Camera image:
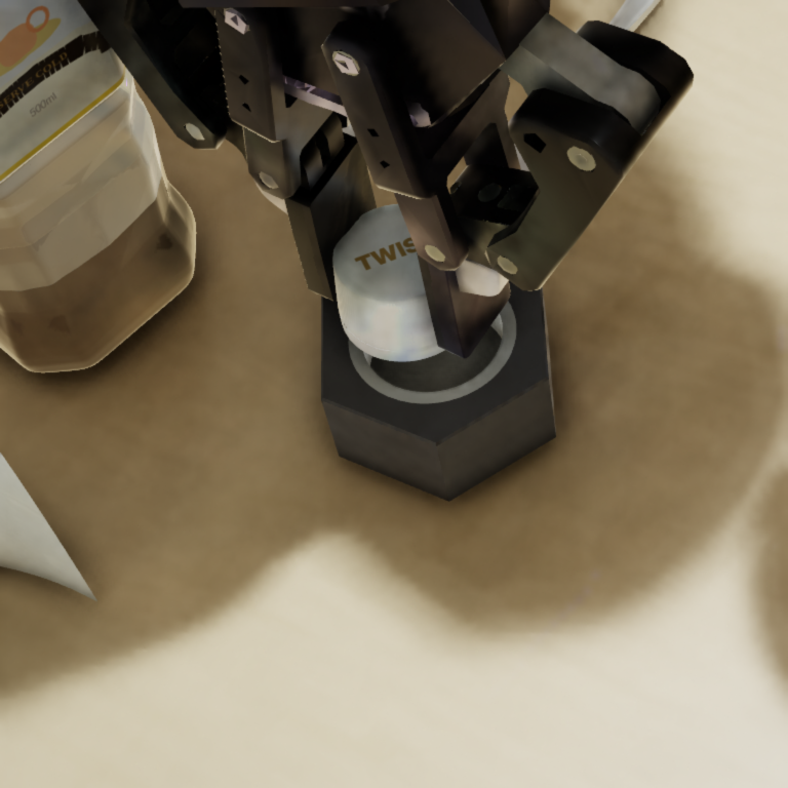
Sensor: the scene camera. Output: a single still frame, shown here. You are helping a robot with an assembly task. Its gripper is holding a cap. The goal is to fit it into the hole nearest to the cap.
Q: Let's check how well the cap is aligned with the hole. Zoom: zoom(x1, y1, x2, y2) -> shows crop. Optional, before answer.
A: zoom(250, 150, 580, 480)
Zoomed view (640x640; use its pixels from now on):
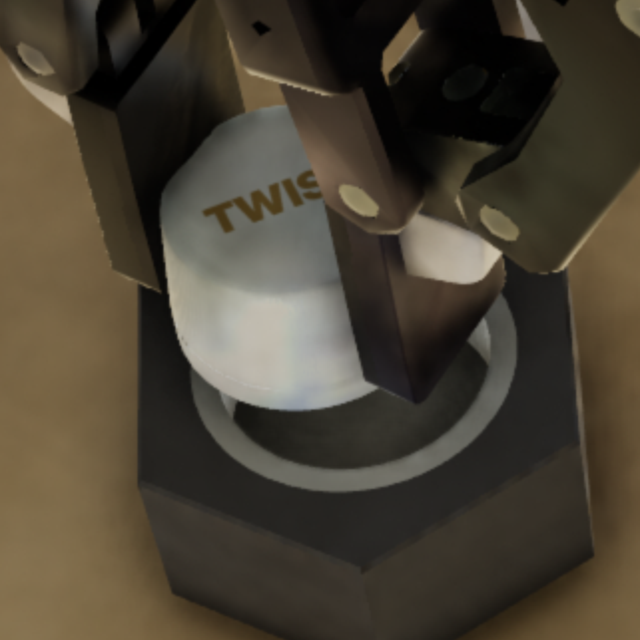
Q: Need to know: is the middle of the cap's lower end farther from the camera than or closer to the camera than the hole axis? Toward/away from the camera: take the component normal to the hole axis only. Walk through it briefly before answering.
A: Leading end at (306, 306), hole at (352, 357)
Gap along the axis ≈ 3.6 mm
Pushed straight in, it lands at (310, 323)
Its miss has a component of 42.3 px farther from the camera
Scale that way ≈ 6.65 px/mm
Offset = 42.3 / 6.65 = 6.4 mm
Answer: farther
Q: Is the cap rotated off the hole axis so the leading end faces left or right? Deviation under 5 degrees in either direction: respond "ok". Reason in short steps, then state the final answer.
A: Leading end at (306, 306)
20 mm back along its center line: (287, 204)
If it were straight, that would be at (283, 207)
The difference has a component of 4.8 px right
At about 8.55 px/mm, that's 4.8 / 8.55 = 0.6 mm
Its upper end leans asin(0.6 / 20) = 2° that way, so its leading end points left
Answer: ok
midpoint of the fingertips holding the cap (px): (308, 281)
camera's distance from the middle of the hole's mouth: 43.9 cm
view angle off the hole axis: 35 degrees
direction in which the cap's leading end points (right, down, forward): [0.11, 0.56, 0.82]
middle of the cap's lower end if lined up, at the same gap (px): (349, 340)
